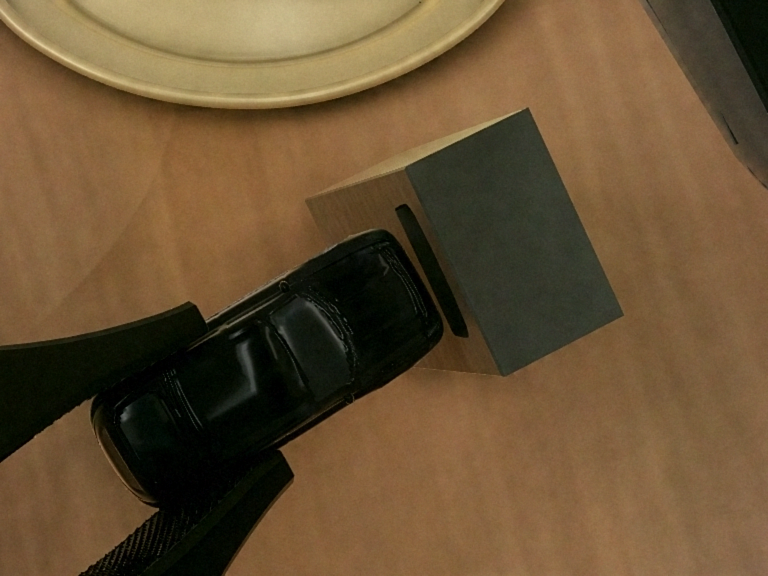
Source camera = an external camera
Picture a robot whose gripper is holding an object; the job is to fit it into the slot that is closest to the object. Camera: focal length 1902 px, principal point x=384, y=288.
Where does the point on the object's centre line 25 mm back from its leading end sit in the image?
x=308, y=343
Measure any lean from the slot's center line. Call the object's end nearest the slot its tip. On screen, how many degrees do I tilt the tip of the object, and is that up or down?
4°, down
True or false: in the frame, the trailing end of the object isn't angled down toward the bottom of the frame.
False
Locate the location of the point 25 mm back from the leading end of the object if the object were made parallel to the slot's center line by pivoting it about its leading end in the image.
x=305, y=334
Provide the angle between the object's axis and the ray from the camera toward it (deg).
83
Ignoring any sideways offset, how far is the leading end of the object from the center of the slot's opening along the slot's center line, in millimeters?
2.8 mm
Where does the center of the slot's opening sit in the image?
x=432, y=271
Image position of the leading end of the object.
x=420, y=276
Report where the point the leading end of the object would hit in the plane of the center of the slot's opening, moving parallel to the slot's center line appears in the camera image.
x=433, y=270
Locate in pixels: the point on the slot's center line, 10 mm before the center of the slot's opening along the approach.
x=387, y=293
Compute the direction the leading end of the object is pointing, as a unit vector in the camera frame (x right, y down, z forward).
[0.86, -0.51, 0.10]
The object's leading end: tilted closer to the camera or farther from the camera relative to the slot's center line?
closer
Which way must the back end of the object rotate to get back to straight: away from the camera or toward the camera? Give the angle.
Toward the camera, 7°
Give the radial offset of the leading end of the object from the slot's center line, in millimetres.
0.4
